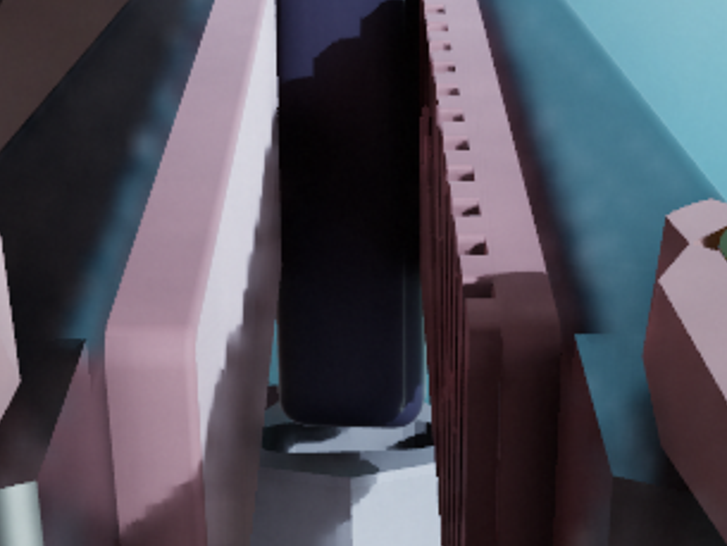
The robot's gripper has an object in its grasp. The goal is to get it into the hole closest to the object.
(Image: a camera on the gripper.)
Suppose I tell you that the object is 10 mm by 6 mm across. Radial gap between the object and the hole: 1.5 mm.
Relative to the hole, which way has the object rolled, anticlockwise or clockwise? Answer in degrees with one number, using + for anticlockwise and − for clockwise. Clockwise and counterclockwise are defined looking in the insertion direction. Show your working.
Across its leading end, its midline runs from (283, 419) to (423, 423)
Matched to the hole, that would run from (282, 422) to (424, 420)
So it's rolled about 8° clockwise
Final answer: -8

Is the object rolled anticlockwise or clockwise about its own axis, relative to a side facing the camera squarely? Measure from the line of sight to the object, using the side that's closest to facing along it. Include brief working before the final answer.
Across its leading end, its midline runs from (283, 419) to (423, 423)
Square to the camera, that would run from (282, 422) to (424, 420)
So it's rolled about 8° clockwise
Final answer: clockwise

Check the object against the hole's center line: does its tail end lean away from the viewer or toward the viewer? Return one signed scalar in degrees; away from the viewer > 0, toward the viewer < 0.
-5

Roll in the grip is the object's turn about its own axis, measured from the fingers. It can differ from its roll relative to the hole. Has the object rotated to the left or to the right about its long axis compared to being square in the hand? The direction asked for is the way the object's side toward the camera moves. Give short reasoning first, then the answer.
Across its leading end, its midline runs from (283, 419) to (423, 423)
Square in the fingers, that would run from (282, 422) to (424, 420)
So it's rolled about 7° to the left
Final answer: left
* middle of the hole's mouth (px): (349, 435)
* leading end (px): (353, 421)
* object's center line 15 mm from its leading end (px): (350, 206)
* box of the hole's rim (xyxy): [257, 419, 441, 452]
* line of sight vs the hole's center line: 76°
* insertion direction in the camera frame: [0.02, 0.98, 0.22]
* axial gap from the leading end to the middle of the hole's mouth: 1.6 mm
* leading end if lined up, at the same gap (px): (348, 413)
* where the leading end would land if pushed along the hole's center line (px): (353, 443)
